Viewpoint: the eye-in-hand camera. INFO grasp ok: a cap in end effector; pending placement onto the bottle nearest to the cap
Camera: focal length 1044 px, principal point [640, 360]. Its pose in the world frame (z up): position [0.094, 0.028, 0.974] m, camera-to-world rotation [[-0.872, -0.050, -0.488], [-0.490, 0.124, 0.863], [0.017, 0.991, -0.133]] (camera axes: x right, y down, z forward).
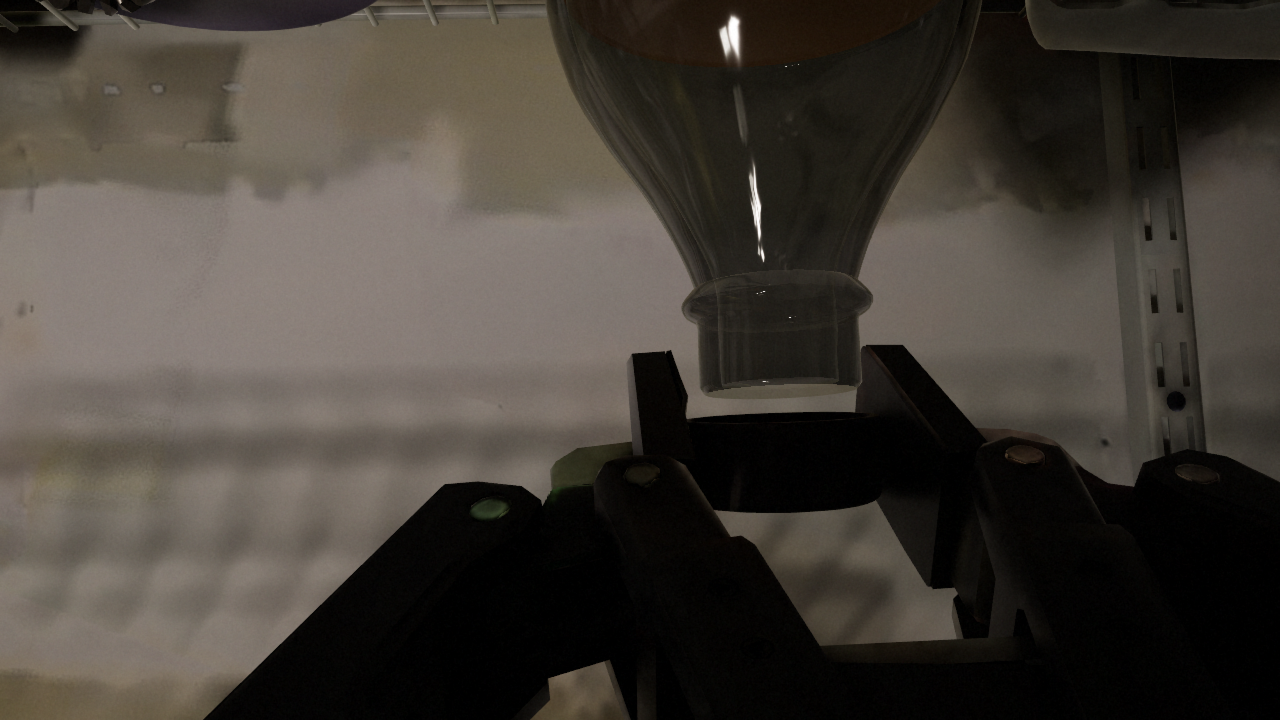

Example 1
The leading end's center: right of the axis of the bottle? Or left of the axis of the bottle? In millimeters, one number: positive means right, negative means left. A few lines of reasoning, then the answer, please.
Leading end at [779, 417], bottle at [779, 393]
Gap along the axis ≈ 3.6 mm
Pushed straight on, it lands at [778, 393]
Its miss has a component of 0.5 px left
Scale that way ≈ 6.58 px/mm
Offset = 0.5 / 6.58 = 0.1 mm
=> -0.1
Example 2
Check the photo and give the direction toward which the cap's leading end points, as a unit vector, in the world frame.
[0.08, -0.10, -0.99]
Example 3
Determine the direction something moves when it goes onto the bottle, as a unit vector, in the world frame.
[0.00, 0.00, -1.00]
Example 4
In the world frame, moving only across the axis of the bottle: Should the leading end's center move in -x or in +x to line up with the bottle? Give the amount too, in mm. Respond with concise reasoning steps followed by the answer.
Move right ≈ 0.1 mm, along [-0.80, -0.60, 0.00]
Move away from the camera ≈ -0.7 mm, along [-0.60, 0.80, 0.00]
x: 0.1 × -0.8 + -0.7 × -0.6 = 0.3 mm
=> +x, 0.3 mm
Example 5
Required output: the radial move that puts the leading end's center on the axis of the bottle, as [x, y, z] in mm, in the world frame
[0.4, -0.6, 0.0]
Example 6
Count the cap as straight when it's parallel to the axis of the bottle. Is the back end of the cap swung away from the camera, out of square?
Yes
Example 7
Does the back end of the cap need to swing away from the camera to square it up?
No
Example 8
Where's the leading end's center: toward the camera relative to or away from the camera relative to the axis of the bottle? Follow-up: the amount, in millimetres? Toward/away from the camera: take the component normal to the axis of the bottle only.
away, 0.7 mm
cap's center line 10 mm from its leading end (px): [782, 482]
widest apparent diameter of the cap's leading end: 199 px
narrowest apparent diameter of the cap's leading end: 11 px
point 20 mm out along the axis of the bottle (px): [783, 525]
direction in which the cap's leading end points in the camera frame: [-0.04, -1.00, 0.01]
